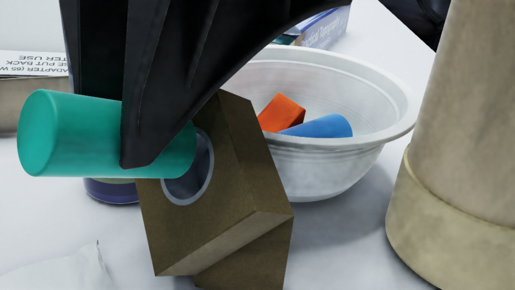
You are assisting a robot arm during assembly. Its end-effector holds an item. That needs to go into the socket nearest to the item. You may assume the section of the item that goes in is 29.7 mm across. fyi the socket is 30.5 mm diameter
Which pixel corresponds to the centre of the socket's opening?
[185, 165]
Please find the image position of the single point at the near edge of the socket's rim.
[208, 170]
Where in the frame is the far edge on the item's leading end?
[154, 140]
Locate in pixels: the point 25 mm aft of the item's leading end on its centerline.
[124, 140]
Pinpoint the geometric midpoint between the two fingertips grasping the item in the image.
[112, 155]
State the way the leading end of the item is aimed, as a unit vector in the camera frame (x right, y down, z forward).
[0.65, 0.06, 0.76]
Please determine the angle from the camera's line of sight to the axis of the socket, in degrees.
49.1
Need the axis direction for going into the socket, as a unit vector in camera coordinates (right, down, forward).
[0.63, 0.18, 0.75]
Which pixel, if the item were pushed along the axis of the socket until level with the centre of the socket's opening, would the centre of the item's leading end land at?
[187, 147]
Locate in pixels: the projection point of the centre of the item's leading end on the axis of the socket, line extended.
[172, 162]
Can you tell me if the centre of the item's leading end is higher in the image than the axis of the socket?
yes
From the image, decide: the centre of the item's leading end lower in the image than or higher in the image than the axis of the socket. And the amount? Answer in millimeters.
8 mm higher
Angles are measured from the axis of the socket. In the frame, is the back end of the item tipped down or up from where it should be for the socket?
down
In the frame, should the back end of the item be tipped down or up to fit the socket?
up
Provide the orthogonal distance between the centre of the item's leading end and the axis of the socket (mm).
8
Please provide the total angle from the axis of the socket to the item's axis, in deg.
6.9
